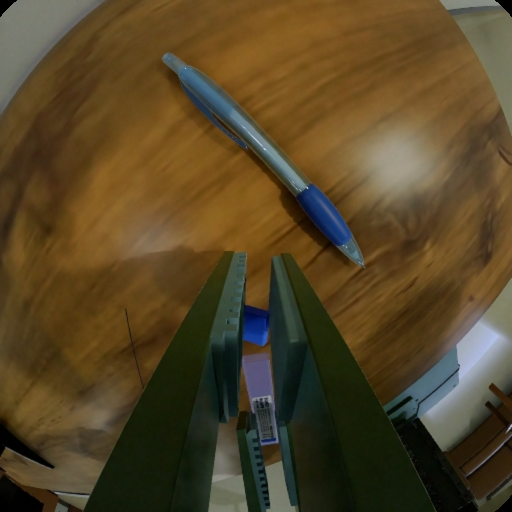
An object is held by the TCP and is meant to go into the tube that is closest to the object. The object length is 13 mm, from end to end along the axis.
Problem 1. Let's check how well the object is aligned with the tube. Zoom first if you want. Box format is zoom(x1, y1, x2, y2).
zoom(200, 280, 300, 380)
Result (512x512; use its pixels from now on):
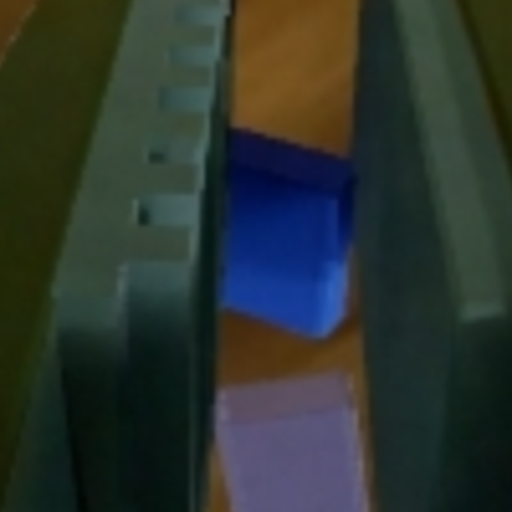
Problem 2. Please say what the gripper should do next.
Swing the object's back end 8° to the left, pivoting on its leading end. Turn it 33° anticlockwise, as seen from its back end. Move the object 0.6 mm to the left. Then push it straight in.
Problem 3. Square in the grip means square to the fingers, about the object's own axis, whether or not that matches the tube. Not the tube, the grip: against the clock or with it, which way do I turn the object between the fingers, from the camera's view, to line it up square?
against
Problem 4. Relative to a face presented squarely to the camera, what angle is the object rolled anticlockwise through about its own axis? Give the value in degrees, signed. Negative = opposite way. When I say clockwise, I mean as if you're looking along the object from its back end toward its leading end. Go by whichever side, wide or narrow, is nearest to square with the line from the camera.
-27
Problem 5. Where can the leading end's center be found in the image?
x=276, y=309
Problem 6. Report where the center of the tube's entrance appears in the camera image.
x=282, y=398
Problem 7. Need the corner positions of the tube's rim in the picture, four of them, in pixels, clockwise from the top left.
x=218, y=391, x=342, y=373, x=349, y=405, x=220, y=423
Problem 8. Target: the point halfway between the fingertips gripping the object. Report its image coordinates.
x=288, y=32
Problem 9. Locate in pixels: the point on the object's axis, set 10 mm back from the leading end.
x=281, y=191
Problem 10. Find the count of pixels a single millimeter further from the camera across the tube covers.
8.7
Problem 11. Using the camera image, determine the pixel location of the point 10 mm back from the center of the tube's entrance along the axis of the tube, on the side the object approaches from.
x=266, y=295
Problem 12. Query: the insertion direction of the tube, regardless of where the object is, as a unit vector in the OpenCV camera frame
[0.11, 0.94, 0.31]
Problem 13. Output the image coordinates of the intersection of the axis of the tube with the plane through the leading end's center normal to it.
x=268, y=310
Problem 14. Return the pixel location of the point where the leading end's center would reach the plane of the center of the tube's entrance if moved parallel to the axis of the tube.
x=290, y=398
